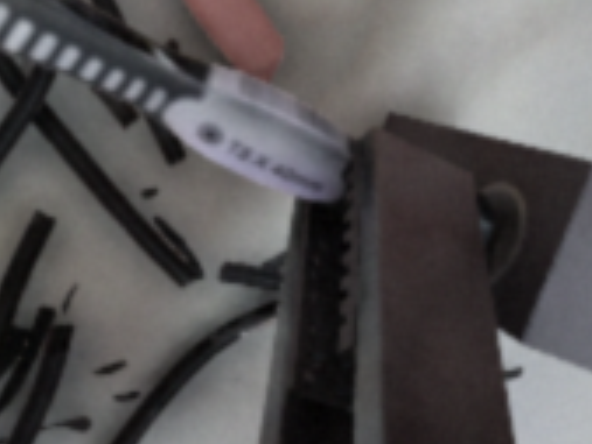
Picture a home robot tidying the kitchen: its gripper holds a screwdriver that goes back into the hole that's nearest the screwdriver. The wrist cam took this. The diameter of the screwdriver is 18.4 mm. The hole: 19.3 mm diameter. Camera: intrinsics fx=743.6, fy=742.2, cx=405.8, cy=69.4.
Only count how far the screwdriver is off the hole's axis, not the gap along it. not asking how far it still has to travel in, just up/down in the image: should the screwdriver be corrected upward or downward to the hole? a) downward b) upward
b
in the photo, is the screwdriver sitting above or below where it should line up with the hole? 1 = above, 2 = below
2
